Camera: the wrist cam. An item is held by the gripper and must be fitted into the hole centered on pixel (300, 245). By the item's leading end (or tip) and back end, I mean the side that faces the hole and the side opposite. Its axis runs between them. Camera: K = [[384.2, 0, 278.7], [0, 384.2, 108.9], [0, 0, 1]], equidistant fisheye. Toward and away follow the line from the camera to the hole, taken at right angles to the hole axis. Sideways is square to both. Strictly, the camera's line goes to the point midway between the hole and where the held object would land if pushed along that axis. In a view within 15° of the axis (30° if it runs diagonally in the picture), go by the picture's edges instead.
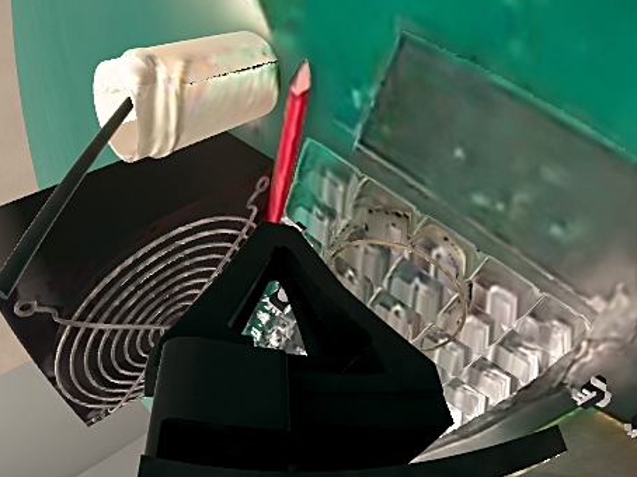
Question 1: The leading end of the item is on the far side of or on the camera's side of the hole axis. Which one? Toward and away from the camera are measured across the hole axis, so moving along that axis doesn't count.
Camera's side
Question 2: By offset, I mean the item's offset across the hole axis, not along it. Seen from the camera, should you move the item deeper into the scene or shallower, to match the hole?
Deeper
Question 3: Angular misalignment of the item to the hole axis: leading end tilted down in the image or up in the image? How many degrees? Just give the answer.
Down, 3°
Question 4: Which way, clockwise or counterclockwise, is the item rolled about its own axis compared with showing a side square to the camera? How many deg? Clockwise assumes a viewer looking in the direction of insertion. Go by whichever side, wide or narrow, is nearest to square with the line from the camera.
Counterclockwise, 23°
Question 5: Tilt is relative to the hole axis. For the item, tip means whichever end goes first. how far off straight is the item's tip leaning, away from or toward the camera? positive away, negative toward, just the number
+7°
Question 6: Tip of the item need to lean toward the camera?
Yes
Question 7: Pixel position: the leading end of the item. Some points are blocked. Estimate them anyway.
[298, 233]
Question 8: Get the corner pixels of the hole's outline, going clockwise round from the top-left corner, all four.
[284, 214], [328, 248], [315, 275], [275, 242]
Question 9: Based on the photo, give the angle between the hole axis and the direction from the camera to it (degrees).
52°
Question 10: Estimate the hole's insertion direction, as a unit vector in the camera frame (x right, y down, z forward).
[0.65, -0.25, 0.72]
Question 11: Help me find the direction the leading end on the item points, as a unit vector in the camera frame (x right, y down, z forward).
[0.62, -0.13, 0.77]
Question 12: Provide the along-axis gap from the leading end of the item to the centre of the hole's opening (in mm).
3.8 mm
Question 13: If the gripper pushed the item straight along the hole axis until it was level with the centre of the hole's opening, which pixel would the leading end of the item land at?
[304, 228]
